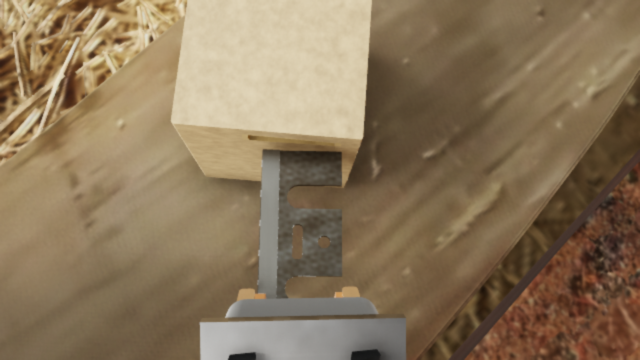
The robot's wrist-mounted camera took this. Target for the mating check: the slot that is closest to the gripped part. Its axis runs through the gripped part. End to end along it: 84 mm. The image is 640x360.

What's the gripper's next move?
Swing the gripped part's tail end 4 deg left and 3 deg away from the camera, pivoting on its leading end. Move the gripped part 3.5 mm left and 2.0 mm toward the camera. Then push it straight in.
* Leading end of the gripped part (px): (301, 151)
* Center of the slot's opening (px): (291, 141)
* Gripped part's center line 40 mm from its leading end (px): (299, 281)
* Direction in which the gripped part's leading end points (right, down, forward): [0.01, -0.96, 0.27]
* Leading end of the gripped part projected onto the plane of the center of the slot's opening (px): (302, 143)
